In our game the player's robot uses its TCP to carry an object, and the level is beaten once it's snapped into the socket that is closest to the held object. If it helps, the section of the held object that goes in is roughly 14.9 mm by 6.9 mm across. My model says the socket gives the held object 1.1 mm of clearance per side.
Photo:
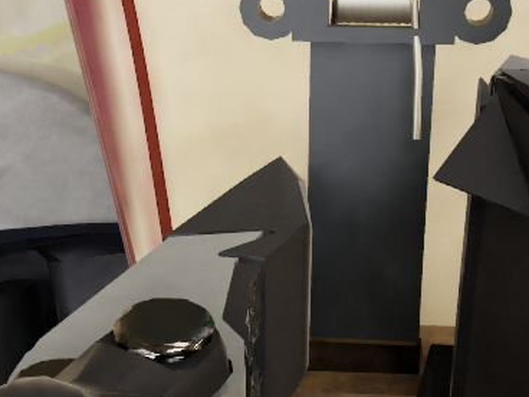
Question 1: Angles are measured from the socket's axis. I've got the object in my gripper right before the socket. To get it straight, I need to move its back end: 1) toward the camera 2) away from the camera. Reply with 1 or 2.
1

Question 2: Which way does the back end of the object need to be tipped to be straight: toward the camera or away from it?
The back end needs to be tipped toward the camera.
